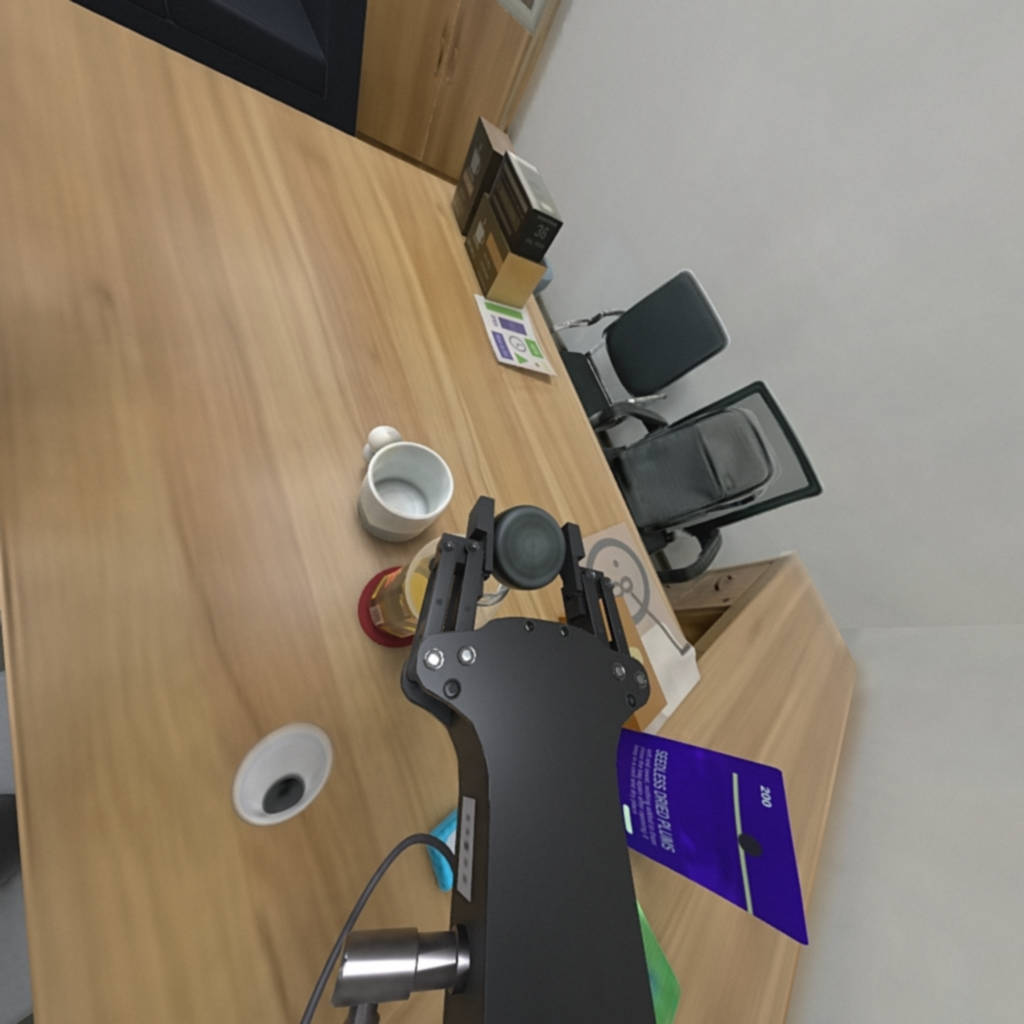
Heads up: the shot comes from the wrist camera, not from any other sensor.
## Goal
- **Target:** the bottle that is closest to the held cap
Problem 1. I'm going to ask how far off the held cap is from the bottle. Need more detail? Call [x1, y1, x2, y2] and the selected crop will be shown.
[410, 500, 560, 650]
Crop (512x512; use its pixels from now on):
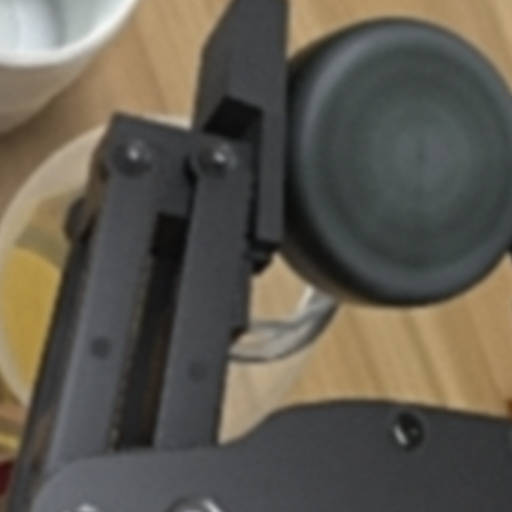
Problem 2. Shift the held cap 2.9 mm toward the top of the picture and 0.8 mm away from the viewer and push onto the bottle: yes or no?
No. That move goes the wrong way. Tilt the held cap's rear end 6.3° toward the top of the picture and 8.0° away from the viewer, pivoting on its leading end. Move the held cap 2.9 mm toward the bottom of the picture and 0.8 mm away from the viewer. Then guide it straight on.
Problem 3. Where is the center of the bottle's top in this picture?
(273,228)
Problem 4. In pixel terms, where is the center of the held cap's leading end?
(377,164)
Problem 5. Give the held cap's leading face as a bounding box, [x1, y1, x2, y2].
[246, 27, 494, 308]
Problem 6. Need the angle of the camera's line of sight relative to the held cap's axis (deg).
28.5°
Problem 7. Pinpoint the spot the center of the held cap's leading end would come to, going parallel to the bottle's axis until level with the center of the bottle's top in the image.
(263,214)
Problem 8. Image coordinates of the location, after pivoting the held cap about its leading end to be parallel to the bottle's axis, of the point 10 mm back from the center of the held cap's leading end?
(415,147)
